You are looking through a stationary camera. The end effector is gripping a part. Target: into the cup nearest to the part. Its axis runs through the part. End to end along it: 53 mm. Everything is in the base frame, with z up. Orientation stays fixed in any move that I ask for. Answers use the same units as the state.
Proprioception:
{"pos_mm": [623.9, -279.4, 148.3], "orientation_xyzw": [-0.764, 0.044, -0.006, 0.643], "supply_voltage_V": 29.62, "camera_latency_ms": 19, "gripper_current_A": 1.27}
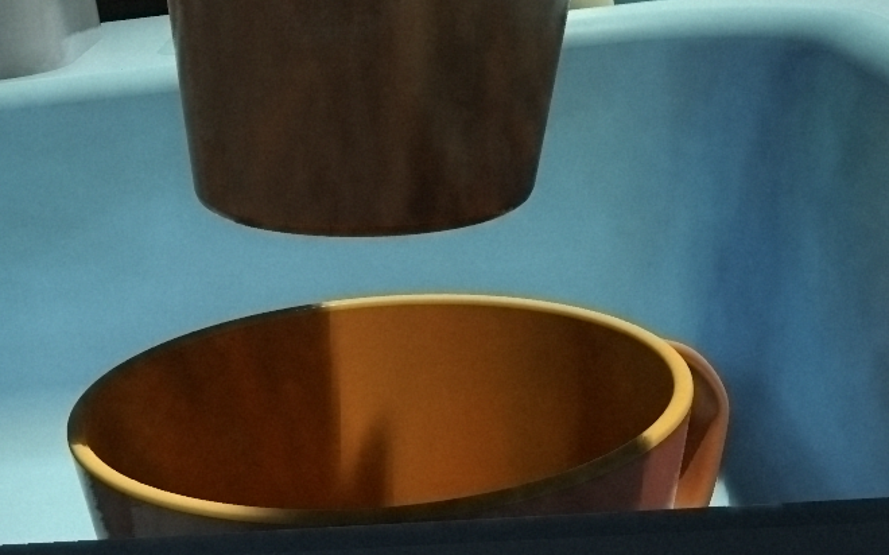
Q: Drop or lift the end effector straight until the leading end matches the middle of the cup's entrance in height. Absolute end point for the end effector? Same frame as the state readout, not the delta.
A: [623.9, -279.4, 130.1]

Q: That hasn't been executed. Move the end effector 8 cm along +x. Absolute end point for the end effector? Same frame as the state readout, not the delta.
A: [703.9, -279.4, 148.3]
